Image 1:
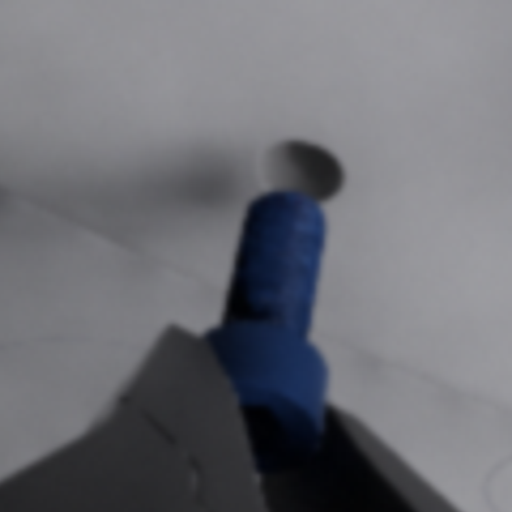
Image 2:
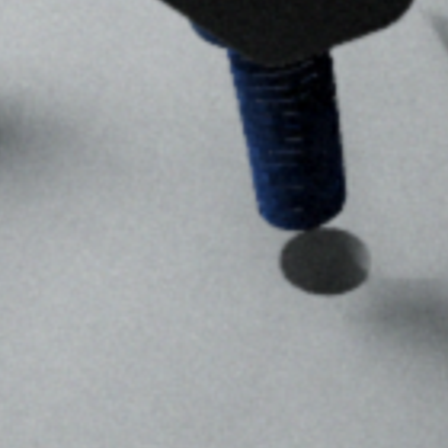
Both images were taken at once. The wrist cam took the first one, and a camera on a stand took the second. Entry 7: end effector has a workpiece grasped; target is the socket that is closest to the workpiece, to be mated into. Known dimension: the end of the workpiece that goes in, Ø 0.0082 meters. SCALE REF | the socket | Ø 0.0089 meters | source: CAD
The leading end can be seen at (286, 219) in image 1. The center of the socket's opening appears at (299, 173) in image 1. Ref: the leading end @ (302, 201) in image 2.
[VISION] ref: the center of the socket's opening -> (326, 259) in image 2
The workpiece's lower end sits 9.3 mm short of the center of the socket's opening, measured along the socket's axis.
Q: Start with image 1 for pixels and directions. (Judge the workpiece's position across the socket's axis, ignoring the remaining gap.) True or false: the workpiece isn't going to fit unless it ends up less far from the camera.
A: False
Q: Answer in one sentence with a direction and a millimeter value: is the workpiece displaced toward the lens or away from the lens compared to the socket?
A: It is displaced 2 mm toward the lens.
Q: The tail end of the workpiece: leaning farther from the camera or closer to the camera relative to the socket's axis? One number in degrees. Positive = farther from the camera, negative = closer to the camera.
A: -4
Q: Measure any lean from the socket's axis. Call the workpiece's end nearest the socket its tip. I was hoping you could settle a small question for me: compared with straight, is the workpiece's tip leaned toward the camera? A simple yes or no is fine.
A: No
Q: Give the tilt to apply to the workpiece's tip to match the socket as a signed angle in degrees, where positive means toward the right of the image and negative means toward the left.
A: +2°
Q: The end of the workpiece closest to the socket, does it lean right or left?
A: It leans left.
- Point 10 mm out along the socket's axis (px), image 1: (283, 241)
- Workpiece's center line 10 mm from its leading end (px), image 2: (289, 114)
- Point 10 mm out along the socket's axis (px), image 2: (325, 185)
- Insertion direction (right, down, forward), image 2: [0.11, 0.76, 0.64]
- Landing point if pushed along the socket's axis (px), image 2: (304, 269)
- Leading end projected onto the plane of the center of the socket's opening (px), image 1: (301, 157)
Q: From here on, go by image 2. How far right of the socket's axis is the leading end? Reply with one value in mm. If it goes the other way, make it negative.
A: -2
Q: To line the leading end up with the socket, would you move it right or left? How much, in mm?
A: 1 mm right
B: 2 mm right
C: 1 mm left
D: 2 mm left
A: B
